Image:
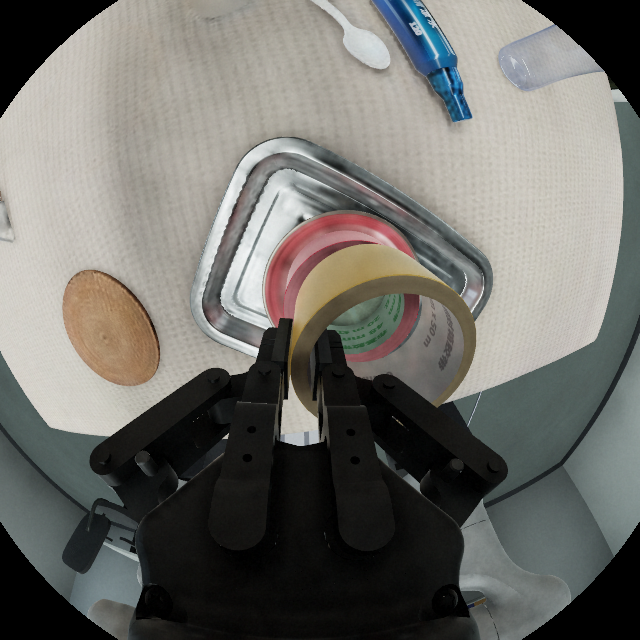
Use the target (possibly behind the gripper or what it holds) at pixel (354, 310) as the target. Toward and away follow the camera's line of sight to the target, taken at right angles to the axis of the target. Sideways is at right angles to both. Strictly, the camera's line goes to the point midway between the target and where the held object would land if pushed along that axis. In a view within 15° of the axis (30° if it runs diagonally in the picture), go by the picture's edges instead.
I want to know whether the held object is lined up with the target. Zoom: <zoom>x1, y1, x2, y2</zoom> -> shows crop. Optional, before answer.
<zoom>250, 130, 550, 430</zoom>
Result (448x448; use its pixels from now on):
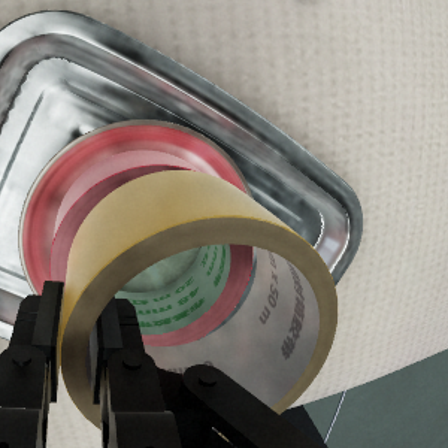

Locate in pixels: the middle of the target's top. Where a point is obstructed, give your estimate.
(156, 269)

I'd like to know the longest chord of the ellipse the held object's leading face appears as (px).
209

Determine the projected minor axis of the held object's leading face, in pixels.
184

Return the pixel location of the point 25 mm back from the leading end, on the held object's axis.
(187, 306)

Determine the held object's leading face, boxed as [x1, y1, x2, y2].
[67, 169, 271, 358]

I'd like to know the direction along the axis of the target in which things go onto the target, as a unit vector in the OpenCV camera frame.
[-0.06, -0.46, 0.89]

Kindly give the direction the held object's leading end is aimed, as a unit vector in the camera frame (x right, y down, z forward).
[-0.04, -0.47, 0.88]

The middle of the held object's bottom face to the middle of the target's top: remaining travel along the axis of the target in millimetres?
20 mm

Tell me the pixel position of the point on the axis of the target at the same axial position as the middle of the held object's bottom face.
(164, 289)

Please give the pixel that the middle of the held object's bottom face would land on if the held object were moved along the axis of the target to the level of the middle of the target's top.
(164, 256)

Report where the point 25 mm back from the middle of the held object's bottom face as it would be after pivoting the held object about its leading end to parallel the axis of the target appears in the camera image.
(189, 304)

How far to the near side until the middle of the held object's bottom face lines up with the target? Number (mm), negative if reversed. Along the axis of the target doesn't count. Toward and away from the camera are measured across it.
-4

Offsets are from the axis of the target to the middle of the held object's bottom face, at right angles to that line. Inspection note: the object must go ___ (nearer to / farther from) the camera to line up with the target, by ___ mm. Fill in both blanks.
Farther from, 4 mm
